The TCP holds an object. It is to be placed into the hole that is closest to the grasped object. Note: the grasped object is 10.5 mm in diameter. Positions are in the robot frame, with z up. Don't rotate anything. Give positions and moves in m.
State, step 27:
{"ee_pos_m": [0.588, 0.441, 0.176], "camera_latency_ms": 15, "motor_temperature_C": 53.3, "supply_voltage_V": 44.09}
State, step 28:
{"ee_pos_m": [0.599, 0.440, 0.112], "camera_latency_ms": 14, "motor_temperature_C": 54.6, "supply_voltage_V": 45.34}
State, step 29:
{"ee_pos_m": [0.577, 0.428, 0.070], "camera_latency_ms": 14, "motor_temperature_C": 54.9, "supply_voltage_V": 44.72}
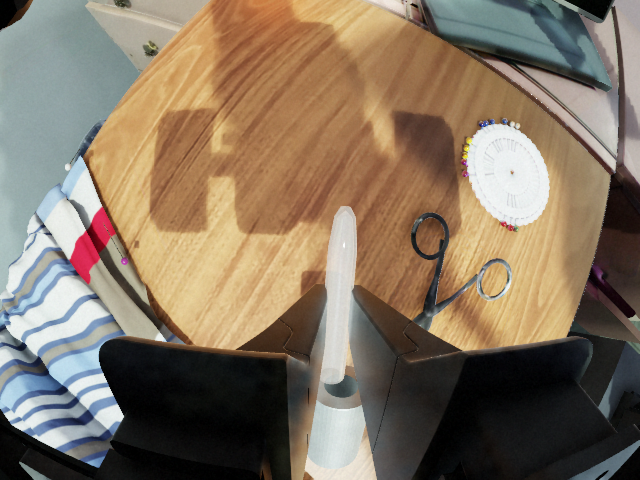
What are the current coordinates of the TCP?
[0.577, 0.428, 0.070]
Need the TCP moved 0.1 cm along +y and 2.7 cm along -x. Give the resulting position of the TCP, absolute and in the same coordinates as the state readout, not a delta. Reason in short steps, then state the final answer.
Now at [0.577, 0.428, 0.070]
Move by [-0.027, 0.001, 0.000]
x: 0.577 - 0.027 = 0.550
y: 0.428 + 0.001 = 0.429
z: 0.070 + 0.000 = 0.070
Answer: [0.550, 0.429, 0.070]
